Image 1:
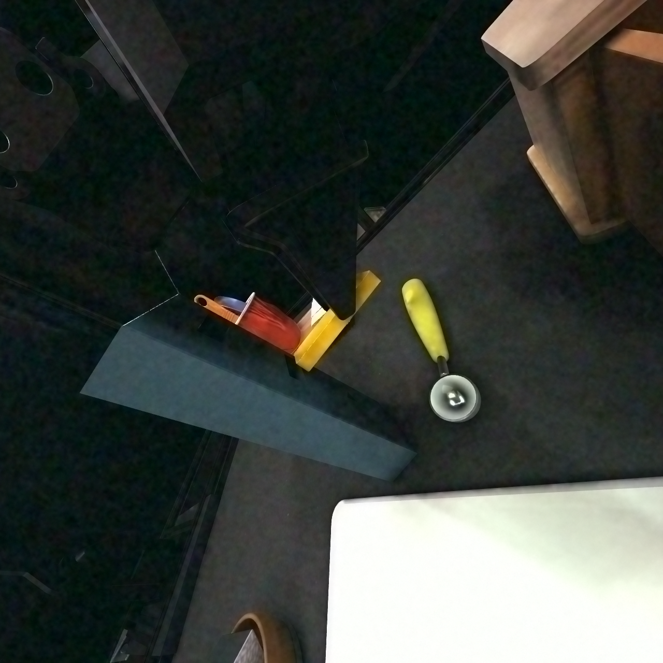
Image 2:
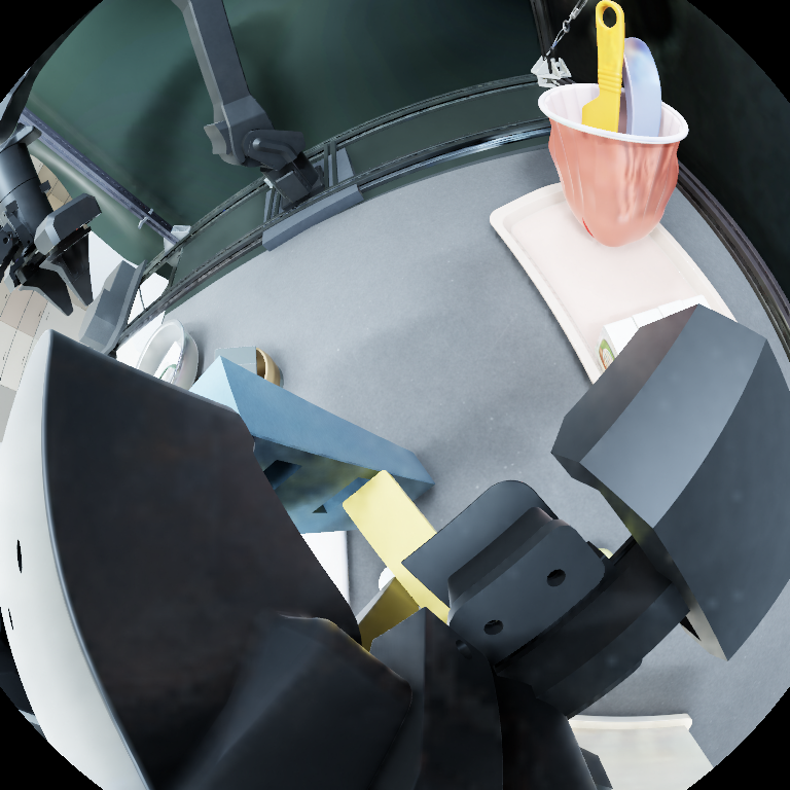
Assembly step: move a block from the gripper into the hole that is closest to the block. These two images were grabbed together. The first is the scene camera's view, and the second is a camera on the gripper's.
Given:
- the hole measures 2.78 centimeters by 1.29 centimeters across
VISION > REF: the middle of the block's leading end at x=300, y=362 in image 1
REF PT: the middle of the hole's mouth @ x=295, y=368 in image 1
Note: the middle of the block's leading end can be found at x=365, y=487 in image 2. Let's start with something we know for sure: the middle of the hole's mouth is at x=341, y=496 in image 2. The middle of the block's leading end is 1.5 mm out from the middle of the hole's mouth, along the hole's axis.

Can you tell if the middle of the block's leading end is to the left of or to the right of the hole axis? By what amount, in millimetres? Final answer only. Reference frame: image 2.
11.2 mm right
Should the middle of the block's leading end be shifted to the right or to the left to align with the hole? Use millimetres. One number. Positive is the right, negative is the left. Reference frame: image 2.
-11.2
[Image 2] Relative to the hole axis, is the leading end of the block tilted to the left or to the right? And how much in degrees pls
5° left
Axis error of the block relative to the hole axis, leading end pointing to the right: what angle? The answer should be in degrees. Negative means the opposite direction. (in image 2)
-5
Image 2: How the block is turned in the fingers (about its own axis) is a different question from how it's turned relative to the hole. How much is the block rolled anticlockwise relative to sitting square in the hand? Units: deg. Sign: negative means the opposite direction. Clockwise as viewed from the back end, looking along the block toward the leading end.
-9
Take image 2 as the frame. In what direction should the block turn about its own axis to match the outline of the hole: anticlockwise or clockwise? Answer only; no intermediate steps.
anticlockwise
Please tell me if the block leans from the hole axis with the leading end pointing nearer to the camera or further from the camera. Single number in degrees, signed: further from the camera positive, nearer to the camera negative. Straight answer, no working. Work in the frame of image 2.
-2
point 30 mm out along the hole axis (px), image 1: x=323, y=330
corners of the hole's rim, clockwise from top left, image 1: x=284, y=353, x=299, y=362, x=307, y=384, x=289, y=375
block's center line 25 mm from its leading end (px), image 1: x=323, y=334
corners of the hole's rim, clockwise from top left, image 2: x=311, y=512, x=358, y=477, x=371, y=479, x=327, y=513
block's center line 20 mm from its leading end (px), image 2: x=392, y=522
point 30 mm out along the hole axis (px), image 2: x=376, y=554
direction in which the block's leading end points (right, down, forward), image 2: [-0.60, -0.68, 0.42]
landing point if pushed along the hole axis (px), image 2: x=363, y=484
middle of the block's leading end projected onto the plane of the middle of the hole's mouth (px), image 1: x=299, y=364
